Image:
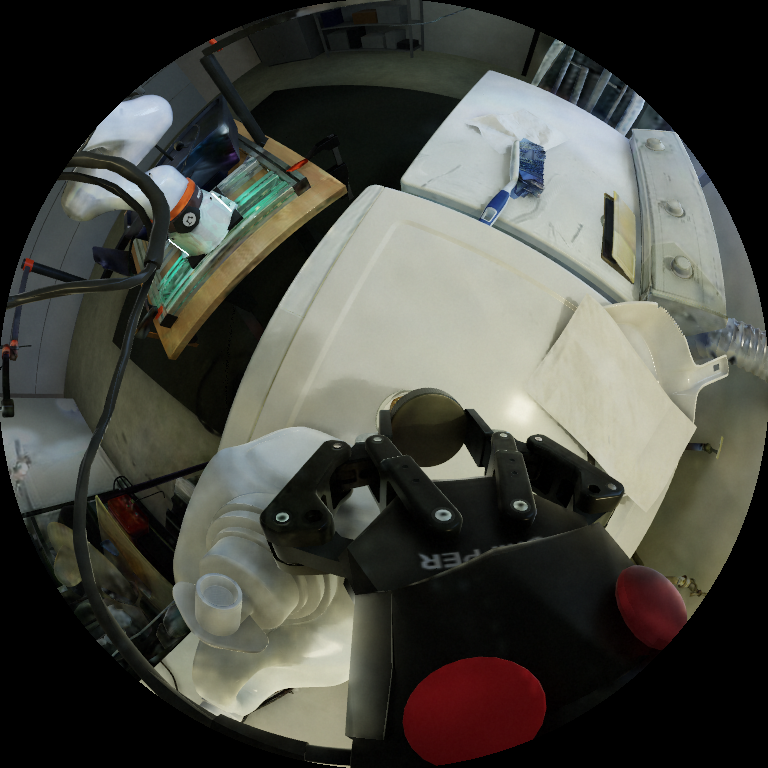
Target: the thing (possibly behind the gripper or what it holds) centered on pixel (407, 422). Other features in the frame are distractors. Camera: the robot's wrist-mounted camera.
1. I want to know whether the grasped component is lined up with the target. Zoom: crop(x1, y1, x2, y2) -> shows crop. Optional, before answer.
crop(330, 320, 520, 510)
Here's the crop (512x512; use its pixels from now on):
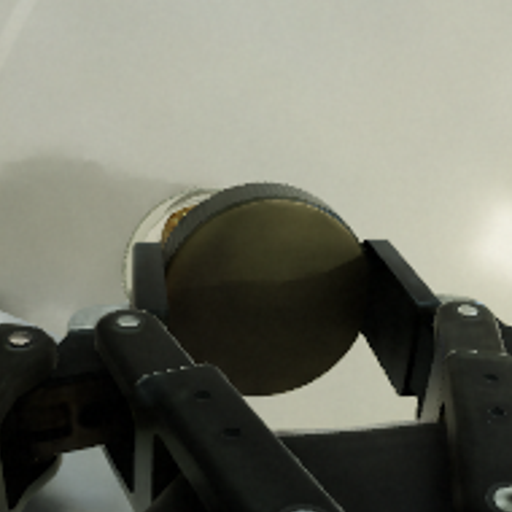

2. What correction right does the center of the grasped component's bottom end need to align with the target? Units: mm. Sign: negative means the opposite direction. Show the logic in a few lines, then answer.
Leading end at (257, 282), target at (207, 275)
Gap along the axis ≈ 12.6 mm
Pushed straight on, it lands at (255, 276)
Its miss has a component of 47.6 px right
Scale that way ≈ 3.8 px/mm
Offset = 47.6 / 3.8 = 12.5 mm
Answer: -12.5

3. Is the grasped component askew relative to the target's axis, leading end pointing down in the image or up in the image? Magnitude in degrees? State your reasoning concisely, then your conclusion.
Leading end at (257, 282)
10 mm back along its center line: (266, 298)
If it were straight, that would be at (260, 288)
The difference has a component of 10.5 px down in the image
At about 4.25 px/mm, that's 10.5 / 4.25 = 2.5 mm
Its tail end leans asin(2.5 / 10) = 14° that way, so its leading end points up in the image
Answer: 14 deg up

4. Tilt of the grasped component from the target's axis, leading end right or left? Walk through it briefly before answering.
Leading end at (257, 282)
10 mm back along its center line: (266, 298)
If it were straight, that would be at (260, 288)
The difference has a component of 5.9 px right
At about 4.29 px/mm, that's 5.9 / 4.29 = 1.4 mm
Its tail end leans asin(1.4 / 10) = 8° that way, so its leading end points left
Answer: left
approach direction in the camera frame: [0.10, 0.02, 0.99]
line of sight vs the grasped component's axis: 25 deg
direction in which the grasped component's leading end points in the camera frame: [-0.04, -0.22, 0.97]
